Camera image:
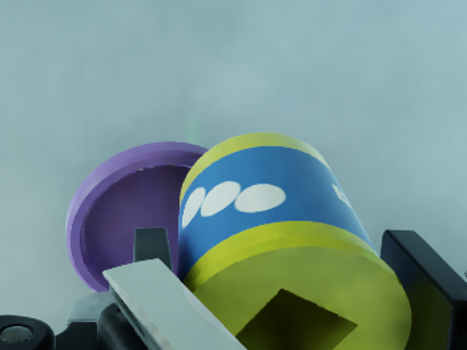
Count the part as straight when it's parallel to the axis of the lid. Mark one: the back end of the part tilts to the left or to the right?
left

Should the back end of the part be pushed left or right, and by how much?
Right, 6°

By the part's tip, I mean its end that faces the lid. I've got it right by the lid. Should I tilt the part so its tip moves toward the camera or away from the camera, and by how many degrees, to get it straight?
Tip away from the camera, 2°

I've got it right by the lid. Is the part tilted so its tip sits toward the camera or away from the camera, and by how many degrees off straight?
Tip toward the camera, 2°

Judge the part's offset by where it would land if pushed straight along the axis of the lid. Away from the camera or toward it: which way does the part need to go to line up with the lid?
away

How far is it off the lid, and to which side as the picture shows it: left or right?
26.0 mm to the right
